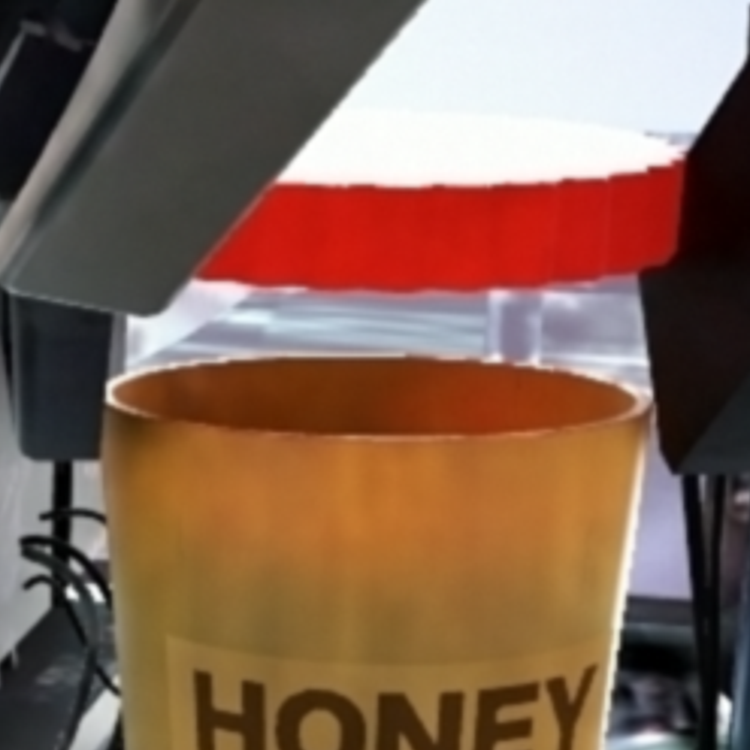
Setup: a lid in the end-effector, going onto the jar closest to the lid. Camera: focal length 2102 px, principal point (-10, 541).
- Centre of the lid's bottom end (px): (365, 236)
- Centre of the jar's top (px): (368, 389)
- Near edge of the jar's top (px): (366, 438)
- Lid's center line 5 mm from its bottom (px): (368, 176)
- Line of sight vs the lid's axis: 81°
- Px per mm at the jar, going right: 12.3
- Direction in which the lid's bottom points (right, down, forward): [0.01, 0.95, 0.31]
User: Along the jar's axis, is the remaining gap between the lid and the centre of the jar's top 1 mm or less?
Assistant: No
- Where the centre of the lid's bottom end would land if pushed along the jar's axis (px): (360, 382)
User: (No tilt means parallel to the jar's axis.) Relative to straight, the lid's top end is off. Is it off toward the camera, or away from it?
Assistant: toward
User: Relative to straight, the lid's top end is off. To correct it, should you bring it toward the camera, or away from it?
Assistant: away
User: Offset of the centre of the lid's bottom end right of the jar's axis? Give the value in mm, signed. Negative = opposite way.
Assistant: -1
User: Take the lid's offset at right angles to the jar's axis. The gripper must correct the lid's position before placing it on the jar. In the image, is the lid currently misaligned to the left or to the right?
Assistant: To the left
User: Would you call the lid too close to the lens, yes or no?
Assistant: No
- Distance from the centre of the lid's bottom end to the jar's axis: 4 mm
